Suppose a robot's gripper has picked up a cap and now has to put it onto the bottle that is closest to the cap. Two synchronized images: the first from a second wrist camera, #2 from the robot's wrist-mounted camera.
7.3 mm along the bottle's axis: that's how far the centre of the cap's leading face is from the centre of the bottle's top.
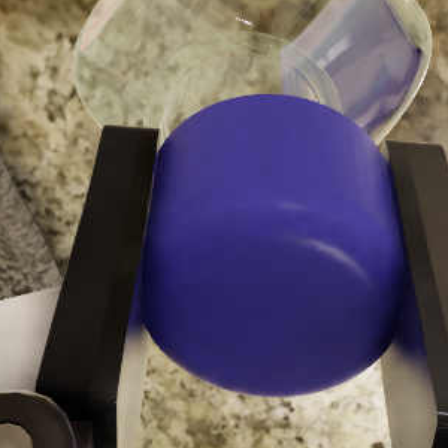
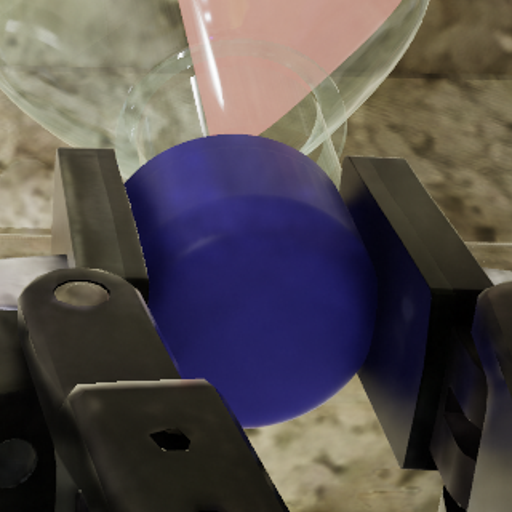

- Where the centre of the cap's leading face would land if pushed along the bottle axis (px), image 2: (214, 208)
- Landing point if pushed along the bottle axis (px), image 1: (269, 166)

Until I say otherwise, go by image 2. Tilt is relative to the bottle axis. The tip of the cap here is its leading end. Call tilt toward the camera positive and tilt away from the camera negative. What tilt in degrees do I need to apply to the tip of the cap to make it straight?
+12°
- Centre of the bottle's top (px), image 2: (246, 203)
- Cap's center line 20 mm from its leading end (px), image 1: (269, 319)
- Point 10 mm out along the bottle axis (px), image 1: (237, 206)
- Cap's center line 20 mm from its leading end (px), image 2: (251, 333)

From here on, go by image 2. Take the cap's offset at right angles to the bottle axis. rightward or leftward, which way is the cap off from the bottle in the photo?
leftward

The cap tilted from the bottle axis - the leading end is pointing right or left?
Left
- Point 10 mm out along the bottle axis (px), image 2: (259, 255)
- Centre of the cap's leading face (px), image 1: (269, 192)
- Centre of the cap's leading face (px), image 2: (223, 245)
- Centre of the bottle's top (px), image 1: (240, 169)
